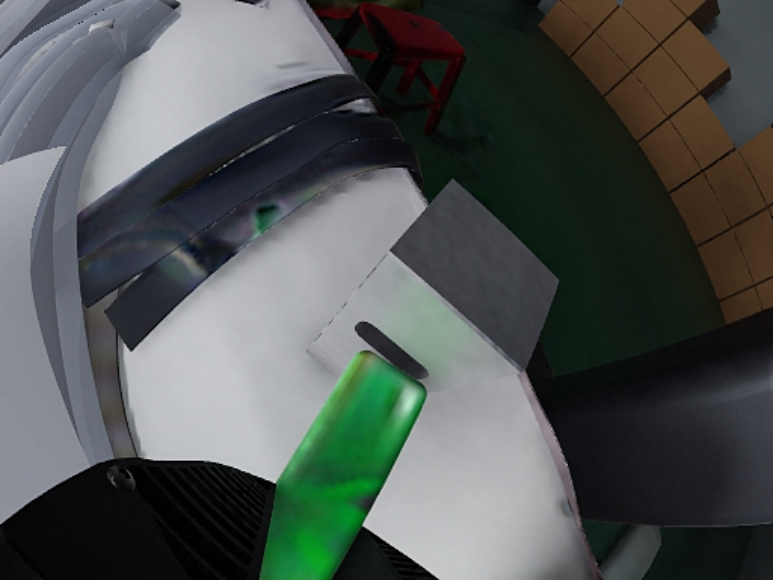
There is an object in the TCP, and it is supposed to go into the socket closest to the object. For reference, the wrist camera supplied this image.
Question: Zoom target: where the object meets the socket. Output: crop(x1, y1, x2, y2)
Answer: crop(150, 130, 600, 580)
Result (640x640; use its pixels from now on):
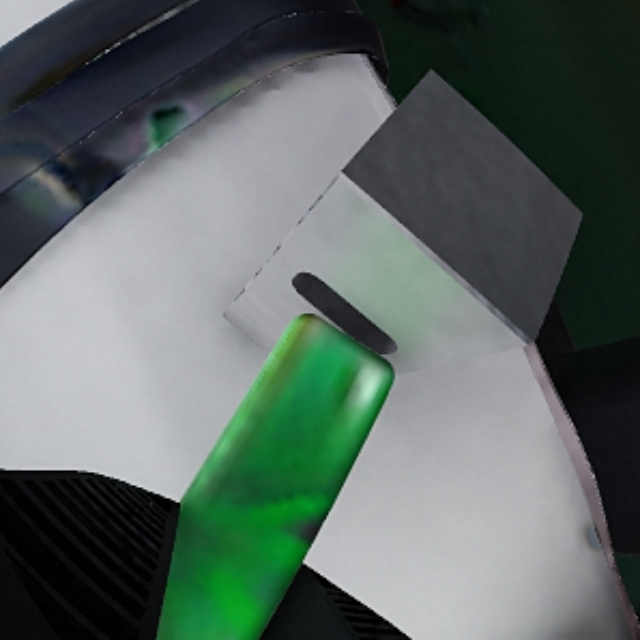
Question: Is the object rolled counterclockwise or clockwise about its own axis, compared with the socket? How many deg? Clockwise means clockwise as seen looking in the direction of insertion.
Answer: Counterclockwise, 6 degrees
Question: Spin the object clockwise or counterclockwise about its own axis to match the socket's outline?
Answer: Clockwise
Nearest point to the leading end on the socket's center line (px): [337, 324]
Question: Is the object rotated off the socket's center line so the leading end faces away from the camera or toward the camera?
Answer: Away
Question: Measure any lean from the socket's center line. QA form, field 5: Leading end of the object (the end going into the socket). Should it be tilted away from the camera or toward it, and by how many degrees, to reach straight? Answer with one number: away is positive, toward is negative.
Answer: -3°
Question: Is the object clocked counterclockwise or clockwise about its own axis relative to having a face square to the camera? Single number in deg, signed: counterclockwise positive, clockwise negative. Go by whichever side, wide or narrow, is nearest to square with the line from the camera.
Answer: -9
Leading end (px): [347, 340]
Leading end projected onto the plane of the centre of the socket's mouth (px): [353, 332]
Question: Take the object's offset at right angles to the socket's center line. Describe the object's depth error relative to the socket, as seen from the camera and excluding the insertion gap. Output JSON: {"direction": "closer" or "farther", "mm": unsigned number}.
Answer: {"direction": "farther", "mm": 4.1}
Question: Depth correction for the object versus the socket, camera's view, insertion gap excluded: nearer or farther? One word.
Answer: nearer
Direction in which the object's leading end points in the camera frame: [0.45, -0.69, 0.56]
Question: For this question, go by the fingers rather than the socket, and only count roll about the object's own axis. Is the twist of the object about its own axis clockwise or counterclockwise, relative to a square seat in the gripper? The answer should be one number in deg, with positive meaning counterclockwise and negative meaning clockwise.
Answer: 7
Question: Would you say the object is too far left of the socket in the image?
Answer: No
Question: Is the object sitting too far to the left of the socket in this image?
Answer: No
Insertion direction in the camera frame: [0.54, -0.68, 0.50]
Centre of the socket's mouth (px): [343, 315]
